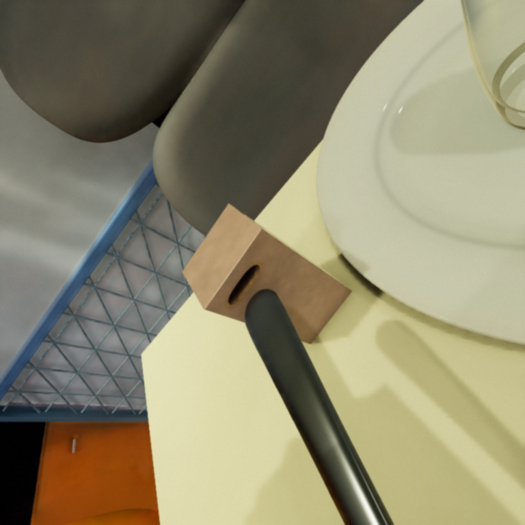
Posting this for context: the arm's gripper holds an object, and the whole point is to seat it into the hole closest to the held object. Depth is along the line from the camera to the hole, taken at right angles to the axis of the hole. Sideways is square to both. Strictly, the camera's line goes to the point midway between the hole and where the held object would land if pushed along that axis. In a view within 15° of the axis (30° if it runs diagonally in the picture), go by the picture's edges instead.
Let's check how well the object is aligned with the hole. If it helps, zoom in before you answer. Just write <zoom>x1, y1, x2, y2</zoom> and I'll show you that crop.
<zoom>180, 230, 410, 460</zoom>
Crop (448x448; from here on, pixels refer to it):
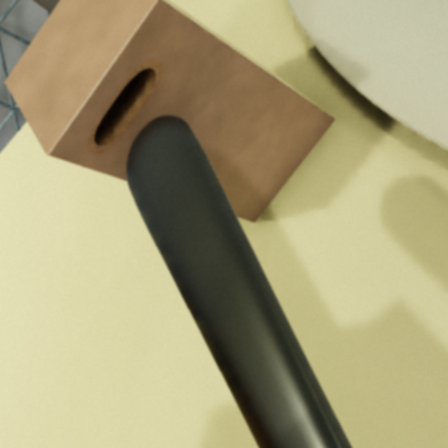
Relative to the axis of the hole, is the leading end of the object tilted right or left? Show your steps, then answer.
Leading end at [143, 128]
50 mm back along its center line: [239, 312]
If it were straight, that would be at [279, 289]
The difference has a component of 46.2 px left
At about 5.93 px/mm, that's 46.2 / 5.93 = 7.8 mm
Its back end leans asin(7.8 / 50) = 9° that way, so its leading end points right
Answer: Right
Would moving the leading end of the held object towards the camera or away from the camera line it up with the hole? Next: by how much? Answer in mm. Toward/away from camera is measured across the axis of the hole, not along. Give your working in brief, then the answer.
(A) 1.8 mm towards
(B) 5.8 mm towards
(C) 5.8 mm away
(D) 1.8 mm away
Leading end at [143, 128], hole at [125, 107]
Gap along the axis ≈ 11.8 mm
Pushed straight in, it lands at [122, 103]
Its miss has a component of 5.2 px towards the camera
Scale that way ≈ 2.86 px/mm
Offset = 5.2 / 2.86 = 1.8 mm
Answer: D
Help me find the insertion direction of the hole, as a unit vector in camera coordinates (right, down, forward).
[-0.49, -0.46, 0.74]
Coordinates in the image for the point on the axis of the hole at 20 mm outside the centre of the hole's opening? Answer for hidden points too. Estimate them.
[163, 152]
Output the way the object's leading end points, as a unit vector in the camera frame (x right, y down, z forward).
[-0.35, -0.53, 0.77]
